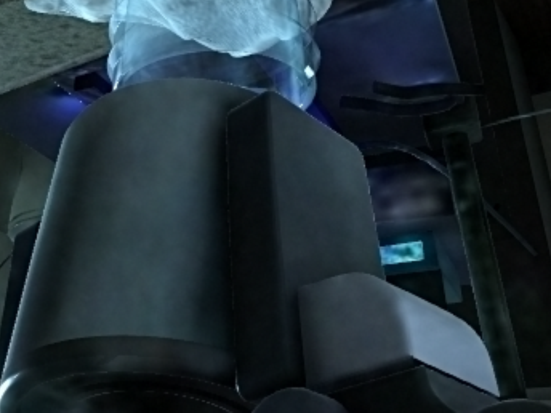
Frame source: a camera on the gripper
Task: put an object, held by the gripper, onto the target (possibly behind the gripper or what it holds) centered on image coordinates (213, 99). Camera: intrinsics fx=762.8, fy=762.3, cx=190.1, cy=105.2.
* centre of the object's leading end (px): (194, 173)
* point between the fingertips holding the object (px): (180, 184)
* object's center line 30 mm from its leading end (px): (171, 348)
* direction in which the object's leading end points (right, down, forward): [0.10, -0.71, 0.70]
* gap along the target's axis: 14.1 mm
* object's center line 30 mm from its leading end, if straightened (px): (196, 370)
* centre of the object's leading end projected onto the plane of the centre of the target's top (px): (193, 94)
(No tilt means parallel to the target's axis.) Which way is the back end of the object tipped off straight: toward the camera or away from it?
The back end is tipped toward the camera.
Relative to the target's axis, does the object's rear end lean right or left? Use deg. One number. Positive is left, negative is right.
+6
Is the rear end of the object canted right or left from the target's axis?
left
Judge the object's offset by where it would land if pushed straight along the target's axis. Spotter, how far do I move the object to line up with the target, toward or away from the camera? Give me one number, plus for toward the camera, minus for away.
-1.8 mm
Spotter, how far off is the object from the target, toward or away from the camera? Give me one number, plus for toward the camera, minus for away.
+1.8 mm
